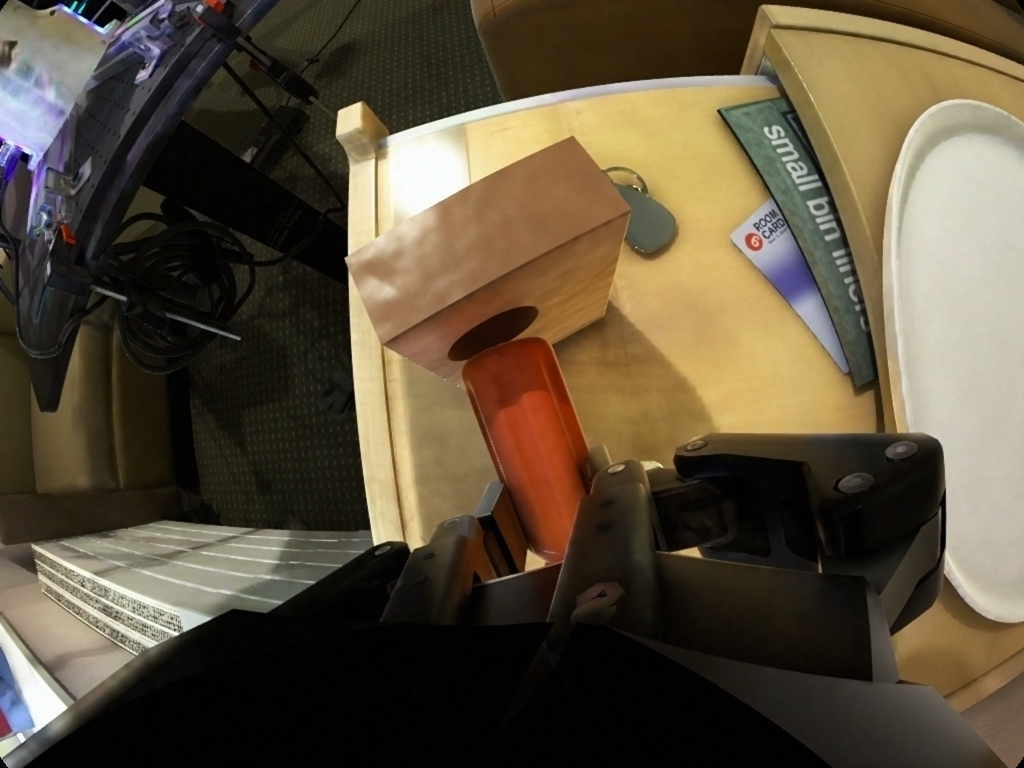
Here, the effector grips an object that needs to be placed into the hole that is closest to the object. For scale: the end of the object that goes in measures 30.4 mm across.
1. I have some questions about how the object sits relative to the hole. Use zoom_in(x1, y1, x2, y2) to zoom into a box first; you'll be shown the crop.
zoom_in(310, 190, 690, 570)
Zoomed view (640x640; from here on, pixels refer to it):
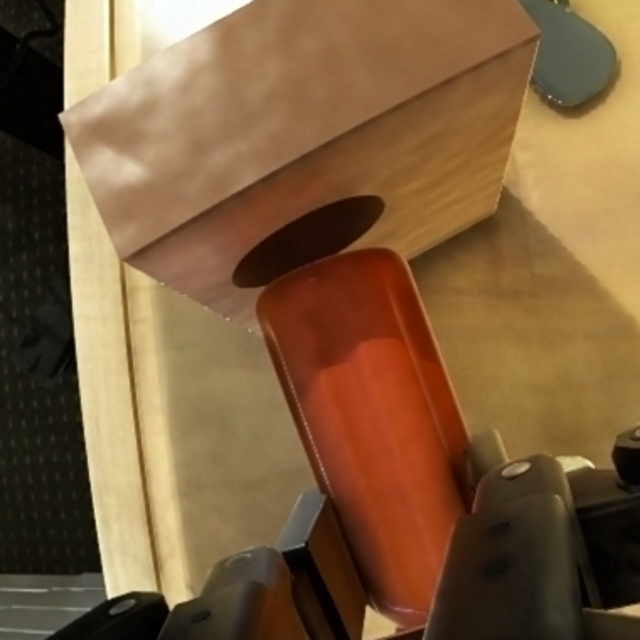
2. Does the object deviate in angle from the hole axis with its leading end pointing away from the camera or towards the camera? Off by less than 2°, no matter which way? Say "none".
towards
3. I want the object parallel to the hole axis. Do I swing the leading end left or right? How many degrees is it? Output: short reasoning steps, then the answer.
Leading end at (323, 268)
50 mm back along its center line: (411, 516)
If it were straight, that would be at (450, 503)
The difference has a component of 41.3 px left
At about 5.38 px/mm, that's 41.3 / 5.38 = 7.7 mm
Its tail end leans asin(7.7 / 50) = 9° that way, so its leading end points right
Answer: left, 9°
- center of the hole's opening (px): (309, 243)
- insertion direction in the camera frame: [-0.47, -0.87, 0.18]
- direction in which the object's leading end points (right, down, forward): [-0.33, -0.94, 0.08]
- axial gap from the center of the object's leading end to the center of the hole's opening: 4.7 mm
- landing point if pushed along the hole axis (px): (312, 248)
